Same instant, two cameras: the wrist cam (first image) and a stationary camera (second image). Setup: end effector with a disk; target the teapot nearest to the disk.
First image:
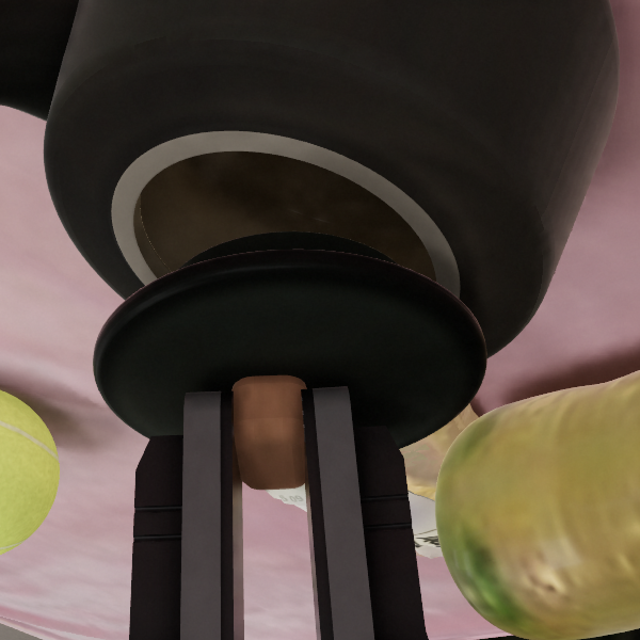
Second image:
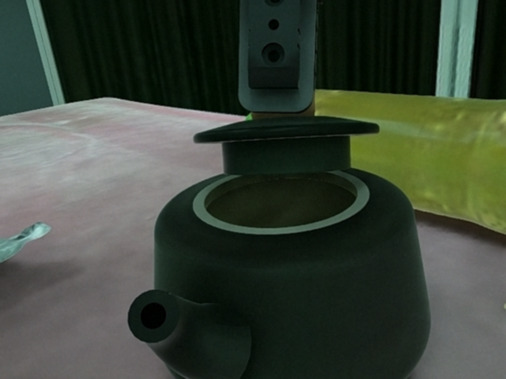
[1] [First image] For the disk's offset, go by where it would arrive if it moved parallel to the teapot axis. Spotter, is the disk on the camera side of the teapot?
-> No
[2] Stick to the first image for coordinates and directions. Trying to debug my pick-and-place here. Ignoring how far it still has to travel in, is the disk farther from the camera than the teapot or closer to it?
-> Farther
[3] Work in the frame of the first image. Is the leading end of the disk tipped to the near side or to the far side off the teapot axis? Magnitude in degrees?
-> Far side, 3.5°
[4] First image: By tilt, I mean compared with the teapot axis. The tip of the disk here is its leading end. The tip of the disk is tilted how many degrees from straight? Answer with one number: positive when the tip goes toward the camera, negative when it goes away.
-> -3.5°
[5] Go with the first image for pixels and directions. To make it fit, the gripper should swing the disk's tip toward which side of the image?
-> Right
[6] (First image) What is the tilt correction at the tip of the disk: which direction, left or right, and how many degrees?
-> Right, 15.4°
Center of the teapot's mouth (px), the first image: x=282, y=268
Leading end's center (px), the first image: x=289, y=315
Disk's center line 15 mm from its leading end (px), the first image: x=291, y=395
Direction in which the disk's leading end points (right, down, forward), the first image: [-0.03, -0.87, 0.49]
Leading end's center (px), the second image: x=286, y=170
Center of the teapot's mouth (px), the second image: x=279, y=193
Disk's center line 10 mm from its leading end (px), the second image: x=285, y=140
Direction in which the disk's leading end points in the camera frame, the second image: [0.05, 0.99, 0.10]
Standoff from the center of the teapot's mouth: 7.0 mm
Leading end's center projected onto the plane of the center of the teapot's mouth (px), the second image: x=287, y=189
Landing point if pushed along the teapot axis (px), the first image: x=300, y=281
